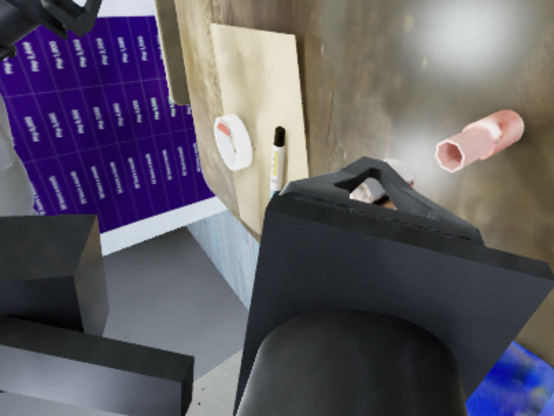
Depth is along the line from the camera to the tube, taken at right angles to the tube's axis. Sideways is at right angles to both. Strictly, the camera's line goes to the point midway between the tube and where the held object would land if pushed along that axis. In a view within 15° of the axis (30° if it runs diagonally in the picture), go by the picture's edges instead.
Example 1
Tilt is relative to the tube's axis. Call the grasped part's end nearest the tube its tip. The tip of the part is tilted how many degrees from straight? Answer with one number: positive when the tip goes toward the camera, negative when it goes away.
-7°

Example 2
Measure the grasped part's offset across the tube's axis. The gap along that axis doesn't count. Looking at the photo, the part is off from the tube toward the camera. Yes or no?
No

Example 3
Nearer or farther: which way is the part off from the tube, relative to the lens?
Farther
